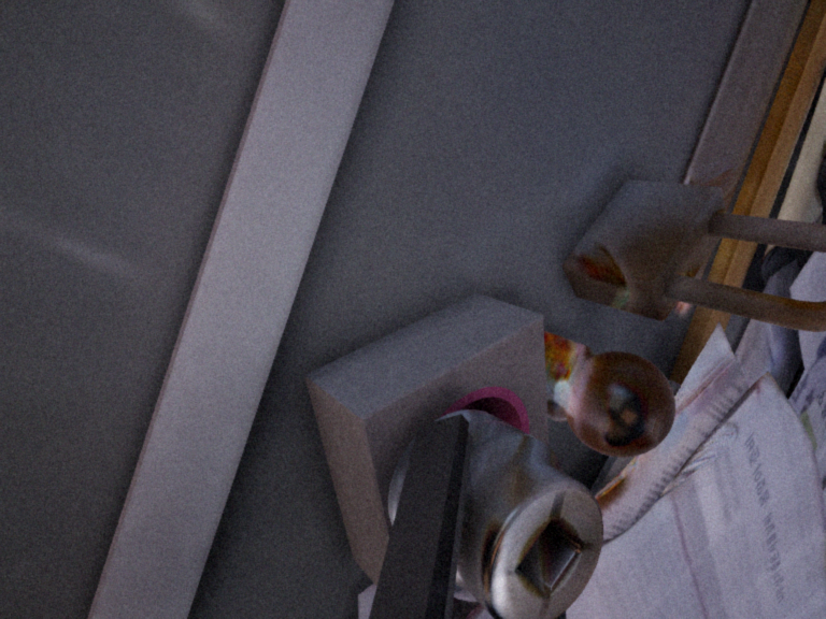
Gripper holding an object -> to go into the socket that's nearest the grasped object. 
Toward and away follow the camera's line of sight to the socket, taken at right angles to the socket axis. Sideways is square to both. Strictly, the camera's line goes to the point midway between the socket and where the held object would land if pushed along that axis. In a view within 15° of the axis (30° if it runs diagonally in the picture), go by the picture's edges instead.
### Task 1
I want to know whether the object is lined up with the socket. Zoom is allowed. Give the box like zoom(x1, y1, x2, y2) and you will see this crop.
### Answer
zoom(240, 279, 580, 619)
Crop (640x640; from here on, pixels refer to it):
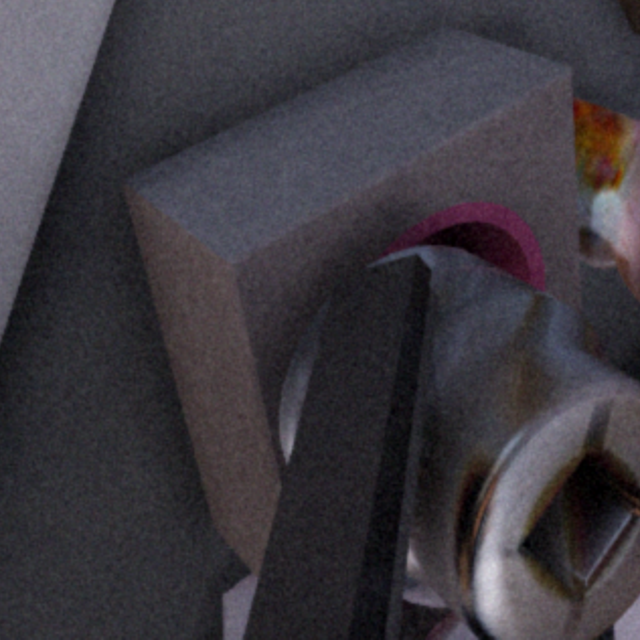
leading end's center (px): x=405, y=381
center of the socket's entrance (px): x=438, y=350
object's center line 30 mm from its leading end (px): x=539, y=488
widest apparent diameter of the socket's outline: 280 px
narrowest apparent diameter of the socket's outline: 165 px
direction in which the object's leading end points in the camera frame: [-0.48, -0.16, 0.86]
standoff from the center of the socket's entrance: 5 mm
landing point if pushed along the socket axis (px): x=381, y=363

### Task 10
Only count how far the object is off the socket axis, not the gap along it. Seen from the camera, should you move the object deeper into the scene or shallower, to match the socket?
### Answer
Deeper

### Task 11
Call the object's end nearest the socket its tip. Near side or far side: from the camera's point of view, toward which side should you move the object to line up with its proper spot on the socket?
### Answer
Far side

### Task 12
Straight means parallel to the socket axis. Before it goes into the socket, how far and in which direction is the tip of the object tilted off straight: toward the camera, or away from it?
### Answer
10.8° away from the camera

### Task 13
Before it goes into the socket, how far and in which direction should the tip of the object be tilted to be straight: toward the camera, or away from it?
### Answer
10.8° toward the camera
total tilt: 10.9°
